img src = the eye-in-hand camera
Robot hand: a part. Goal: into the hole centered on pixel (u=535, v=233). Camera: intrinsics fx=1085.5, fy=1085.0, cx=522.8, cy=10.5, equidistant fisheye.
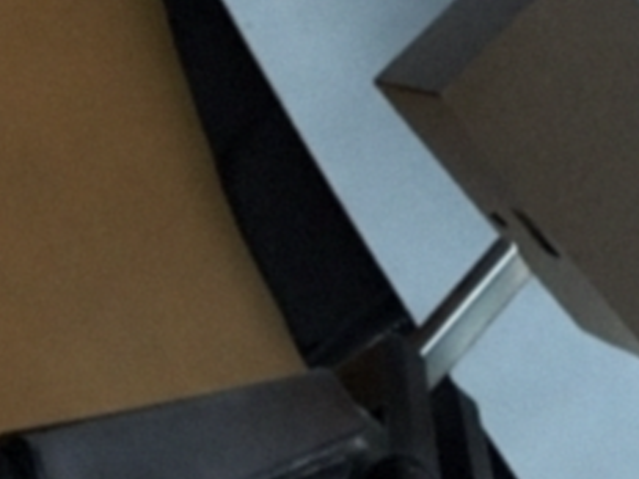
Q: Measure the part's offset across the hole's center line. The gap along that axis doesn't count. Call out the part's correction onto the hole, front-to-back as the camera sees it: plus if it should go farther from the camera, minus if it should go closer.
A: +4.8 mm

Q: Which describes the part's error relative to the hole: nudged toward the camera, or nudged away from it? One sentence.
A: It's nudged toward the camera.

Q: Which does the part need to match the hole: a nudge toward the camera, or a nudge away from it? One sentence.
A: It needs a nudge away from the camera.
